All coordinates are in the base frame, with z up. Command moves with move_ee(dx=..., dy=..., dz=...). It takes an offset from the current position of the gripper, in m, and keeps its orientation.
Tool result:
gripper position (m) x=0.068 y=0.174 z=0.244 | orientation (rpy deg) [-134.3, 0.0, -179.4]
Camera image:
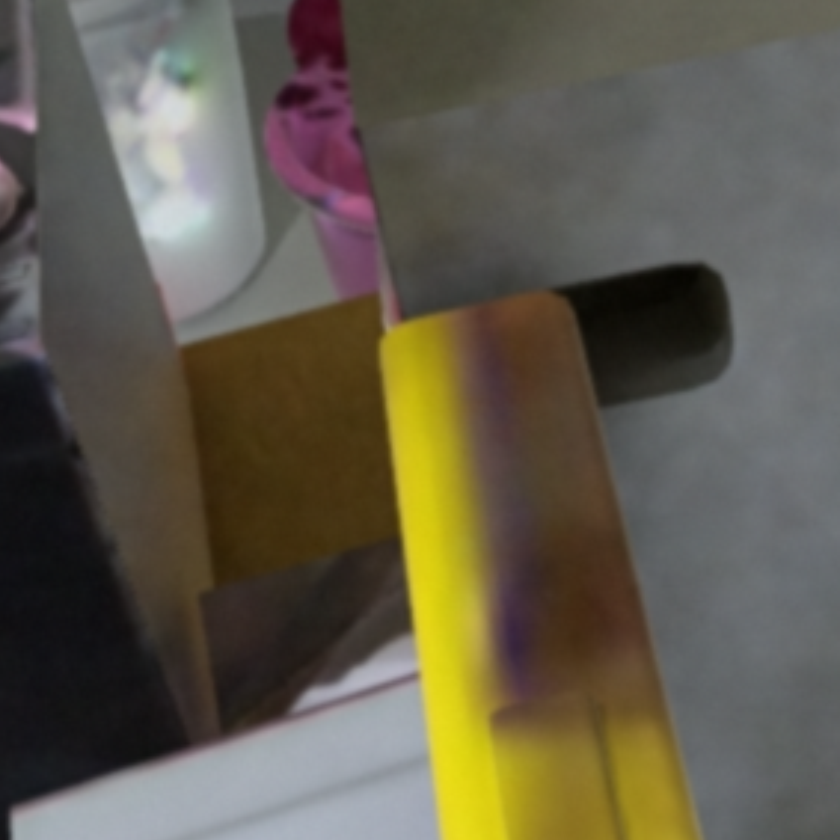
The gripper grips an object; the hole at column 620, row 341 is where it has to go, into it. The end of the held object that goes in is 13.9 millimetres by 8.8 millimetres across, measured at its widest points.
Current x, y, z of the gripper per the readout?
x=0.068 y=0.174 z=0.244
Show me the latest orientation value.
[-134.3, 0.0, -179.4]
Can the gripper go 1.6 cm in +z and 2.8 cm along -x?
move_ee(dx=-0.028, dy=0.000, dz=0.016)
